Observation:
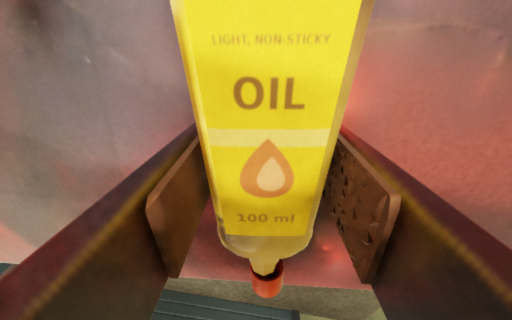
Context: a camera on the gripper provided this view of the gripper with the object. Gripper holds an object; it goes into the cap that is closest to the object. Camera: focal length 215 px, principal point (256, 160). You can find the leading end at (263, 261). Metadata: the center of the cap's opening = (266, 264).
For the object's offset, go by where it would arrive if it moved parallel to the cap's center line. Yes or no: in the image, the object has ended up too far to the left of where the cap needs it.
Yes
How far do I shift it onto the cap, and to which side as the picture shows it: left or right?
2 mm to the right
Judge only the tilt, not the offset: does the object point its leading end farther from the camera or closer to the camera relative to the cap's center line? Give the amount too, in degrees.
7° farther
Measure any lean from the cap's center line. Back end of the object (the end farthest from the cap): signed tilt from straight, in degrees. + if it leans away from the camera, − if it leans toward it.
-7°
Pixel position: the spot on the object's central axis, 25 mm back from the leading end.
(264, 239)
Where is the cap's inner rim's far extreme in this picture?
(266, 251)
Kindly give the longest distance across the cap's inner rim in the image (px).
29
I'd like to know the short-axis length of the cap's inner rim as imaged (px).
27
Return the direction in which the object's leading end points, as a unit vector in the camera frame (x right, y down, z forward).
[0.01, 0.77, 0.63]
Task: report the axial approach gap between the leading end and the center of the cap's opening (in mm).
3
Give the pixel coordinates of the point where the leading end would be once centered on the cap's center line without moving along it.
(266, 262)
